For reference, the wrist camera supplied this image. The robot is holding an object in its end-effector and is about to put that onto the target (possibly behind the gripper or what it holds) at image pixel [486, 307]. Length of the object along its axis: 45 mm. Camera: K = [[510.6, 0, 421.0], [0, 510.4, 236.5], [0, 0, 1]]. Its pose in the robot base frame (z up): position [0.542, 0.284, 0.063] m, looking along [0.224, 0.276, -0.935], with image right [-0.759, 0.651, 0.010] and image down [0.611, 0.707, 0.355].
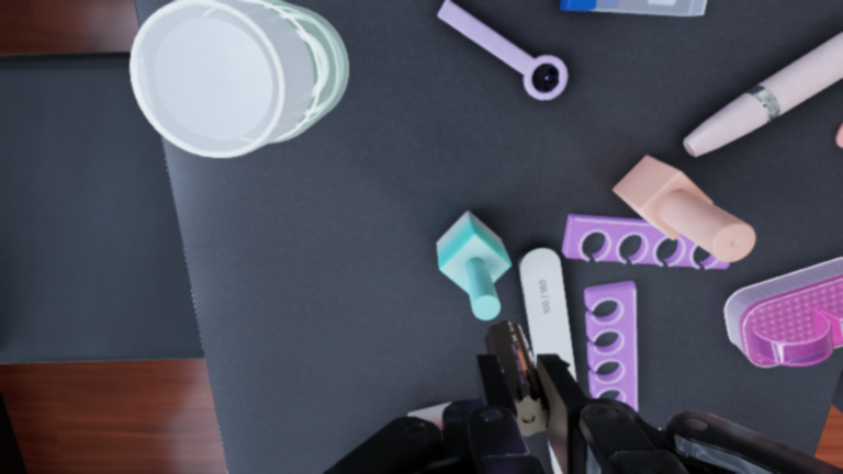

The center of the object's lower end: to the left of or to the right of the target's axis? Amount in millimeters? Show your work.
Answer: Leading end at (504, 338), target at (486, 307)
Gap along the axis ≈ 25.0 mm
Pushed straight on, it lands at (495, 306)
Its miss has a component of 8.5 px to the right
Scale that way ≈ 2.38 px/mm
Offset = 8.5 / 2.38 = 3.6 mm
=> Right, 3.6 mm
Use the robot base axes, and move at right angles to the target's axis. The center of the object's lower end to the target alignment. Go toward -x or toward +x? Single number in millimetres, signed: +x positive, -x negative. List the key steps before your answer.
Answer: Move to the right ≈ -3.6 mm, along [-0.91, 0.41, 0.00]
Move further from the camera ≈ -0.4 mm, along [0.41, 0.91, 0.00]
x: -3.6 × -0.91 + -0.4 × 0.41 = 3.1 mm
=> +3.1
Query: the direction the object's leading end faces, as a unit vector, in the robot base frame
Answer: [0.01, 0.02, -1.00]
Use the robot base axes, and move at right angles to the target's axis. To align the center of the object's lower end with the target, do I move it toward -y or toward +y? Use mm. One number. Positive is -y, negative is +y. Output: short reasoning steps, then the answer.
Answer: Move to the right ≈ -3.6 mm, along [-0.91, 0.41, 0.00]
Move further from the camera ≈ -0.4 mm, along [0.41, 0.91, 0.00]
y: -3.6 × 0.41 + -0.4 × 0.91 = -1.8 mm
=> +1.8
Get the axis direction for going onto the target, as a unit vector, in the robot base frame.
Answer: [0.00, 0.00, -1.00]
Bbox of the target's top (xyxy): [472, 295, 500, 320]
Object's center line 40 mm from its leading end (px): (525, 407)
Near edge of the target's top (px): (483, 295)
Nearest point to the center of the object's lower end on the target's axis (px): (495, 340)
